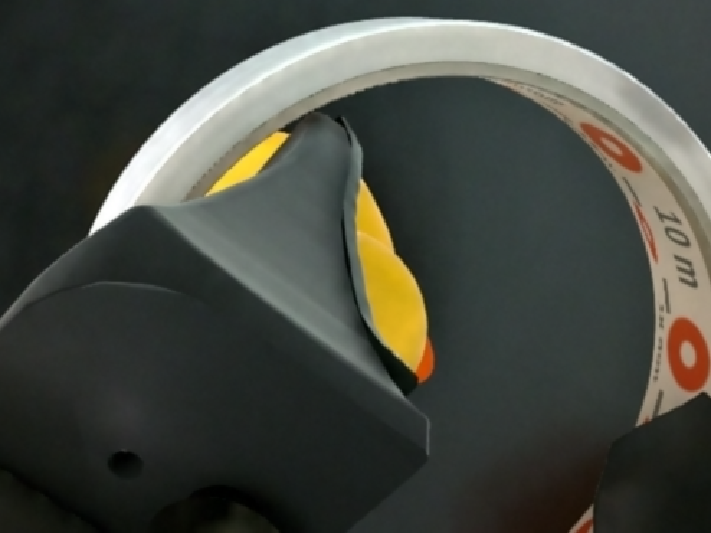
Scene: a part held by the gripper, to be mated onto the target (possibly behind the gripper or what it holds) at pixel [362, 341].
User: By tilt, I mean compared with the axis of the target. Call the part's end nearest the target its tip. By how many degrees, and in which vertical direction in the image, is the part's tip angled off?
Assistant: 3.0° up

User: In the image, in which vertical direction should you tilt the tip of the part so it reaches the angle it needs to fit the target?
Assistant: Down

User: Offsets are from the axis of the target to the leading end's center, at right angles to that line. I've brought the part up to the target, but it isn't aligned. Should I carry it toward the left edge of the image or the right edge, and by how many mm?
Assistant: The left edge, 3.5 mm

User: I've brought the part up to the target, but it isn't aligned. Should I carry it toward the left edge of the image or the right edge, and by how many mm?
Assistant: The left edge, 3.5 mm

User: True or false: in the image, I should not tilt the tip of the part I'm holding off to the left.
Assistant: False

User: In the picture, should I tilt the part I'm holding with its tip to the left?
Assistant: Yes
